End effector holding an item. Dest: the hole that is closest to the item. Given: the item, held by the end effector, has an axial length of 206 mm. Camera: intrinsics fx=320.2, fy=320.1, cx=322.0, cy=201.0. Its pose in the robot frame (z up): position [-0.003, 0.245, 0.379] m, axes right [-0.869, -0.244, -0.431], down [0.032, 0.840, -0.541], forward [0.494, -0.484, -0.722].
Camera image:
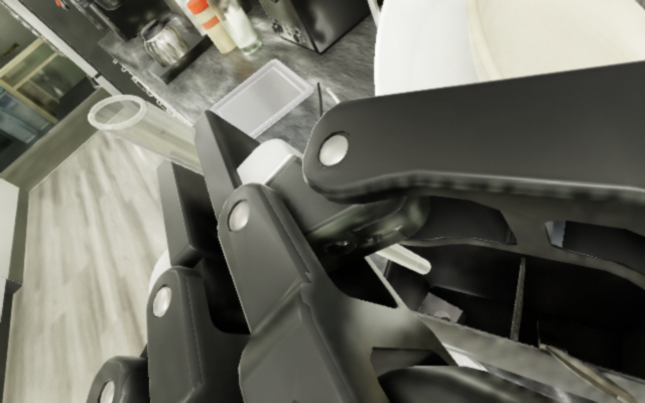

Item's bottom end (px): (423, 267)
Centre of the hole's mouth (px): (441, 318)
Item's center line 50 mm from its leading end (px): (395, 252)
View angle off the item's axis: 20°
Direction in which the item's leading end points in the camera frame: [0.57, 0.32, 0.76]

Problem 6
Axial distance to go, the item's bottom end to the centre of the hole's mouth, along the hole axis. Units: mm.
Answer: Unclear at this size: roughly 77 to 110 mm. A closer look would help.
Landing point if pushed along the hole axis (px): (444, 307)

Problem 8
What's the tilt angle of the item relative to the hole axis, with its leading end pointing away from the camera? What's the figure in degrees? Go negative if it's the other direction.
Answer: 8

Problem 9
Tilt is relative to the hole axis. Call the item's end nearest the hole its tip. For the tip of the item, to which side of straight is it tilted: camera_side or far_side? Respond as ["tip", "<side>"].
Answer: ["tip", "far_side"]

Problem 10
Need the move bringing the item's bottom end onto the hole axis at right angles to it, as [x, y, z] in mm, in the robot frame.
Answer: [1.9, 9.9, 0.0]

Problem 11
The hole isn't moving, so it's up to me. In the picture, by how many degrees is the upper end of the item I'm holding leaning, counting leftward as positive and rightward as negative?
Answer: 12°

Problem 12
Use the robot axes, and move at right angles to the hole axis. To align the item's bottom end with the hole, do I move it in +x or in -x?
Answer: +x

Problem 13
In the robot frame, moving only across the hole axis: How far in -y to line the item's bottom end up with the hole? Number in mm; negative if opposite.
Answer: -9.9

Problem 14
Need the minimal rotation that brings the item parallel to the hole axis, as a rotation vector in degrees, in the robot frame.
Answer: [14, -6, 0]

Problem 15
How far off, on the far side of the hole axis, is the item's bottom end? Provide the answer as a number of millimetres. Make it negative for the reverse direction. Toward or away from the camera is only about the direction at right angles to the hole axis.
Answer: 7.3

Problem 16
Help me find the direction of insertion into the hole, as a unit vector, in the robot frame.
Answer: [0.00, 0.00, -1.00]
